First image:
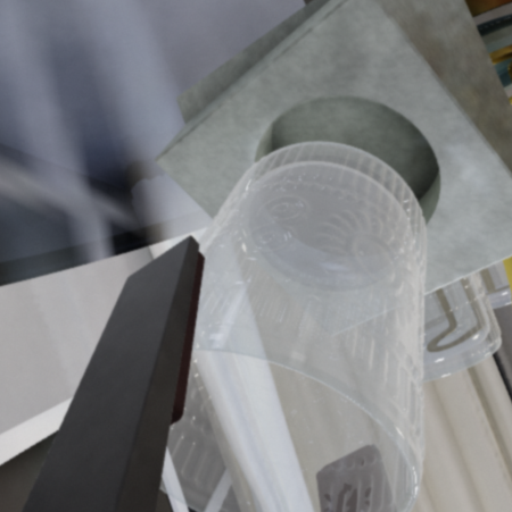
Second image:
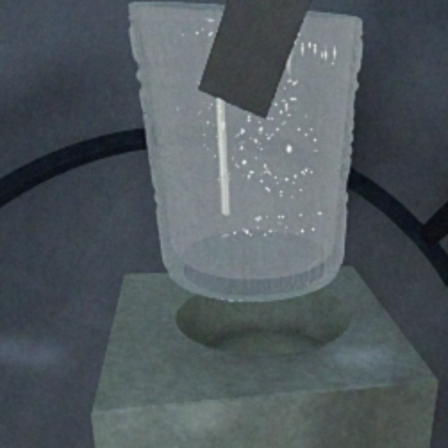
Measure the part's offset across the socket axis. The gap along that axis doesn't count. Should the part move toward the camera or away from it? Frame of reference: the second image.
away

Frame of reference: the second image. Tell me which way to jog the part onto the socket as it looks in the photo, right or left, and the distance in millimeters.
Right, 4.2 millimeters

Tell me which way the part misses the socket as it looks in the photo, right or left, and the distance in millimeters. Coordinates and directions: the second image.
Left, 4.2 millimeters

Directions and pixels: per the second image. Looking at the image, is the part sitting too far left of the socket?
Yes
